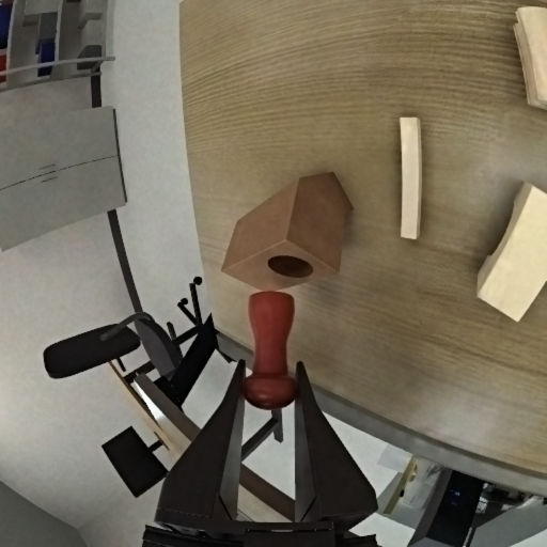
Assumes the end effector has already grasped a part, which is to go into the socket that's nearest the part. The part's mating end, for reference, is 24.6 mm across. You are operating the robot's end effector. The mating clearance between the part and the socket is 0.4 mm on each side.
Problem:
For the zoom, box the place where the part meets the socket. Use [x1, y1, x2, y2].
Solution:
[110, 200, 350, 440]
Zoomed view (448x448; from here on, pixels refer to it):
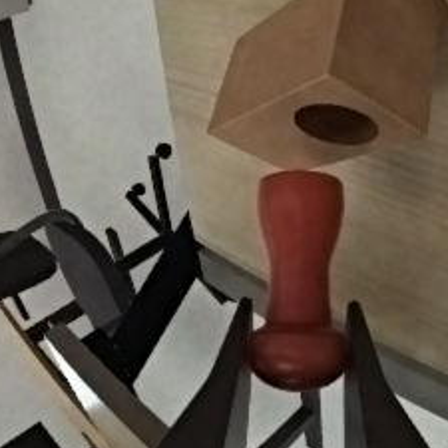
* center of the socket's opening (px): (336, 125)
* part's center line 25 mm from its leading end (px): (299, 271)
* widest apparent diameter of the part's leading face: 85 px
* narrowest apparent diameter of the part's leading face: 27 px
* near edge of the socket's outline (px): (341, 105)
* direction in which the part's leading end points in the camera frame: [0.01, -0.92, 0.40]
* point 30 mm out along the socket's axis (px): (316, 223)
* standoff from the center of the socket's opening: 19 mm
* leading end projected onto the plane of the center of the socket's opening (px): (313, 124)
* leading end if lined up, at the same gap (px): (324, 185)

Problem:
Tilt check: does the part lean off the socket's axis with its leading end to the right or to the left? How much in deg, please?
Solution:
11° left

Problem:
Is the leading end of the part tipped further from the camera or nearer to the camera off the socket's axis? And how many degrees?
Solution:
1° nearer

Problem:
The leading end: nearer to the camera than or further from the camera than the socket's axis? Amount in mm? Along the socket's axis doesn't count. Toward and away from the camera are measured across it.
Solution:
2 mm further

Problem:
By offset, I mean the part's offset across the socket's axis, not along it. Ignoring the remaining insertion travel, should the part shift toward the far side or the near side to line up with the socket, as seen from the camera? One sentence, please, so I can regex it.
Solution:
It should shift toward the near side.
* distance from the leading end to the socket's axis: 7 mm
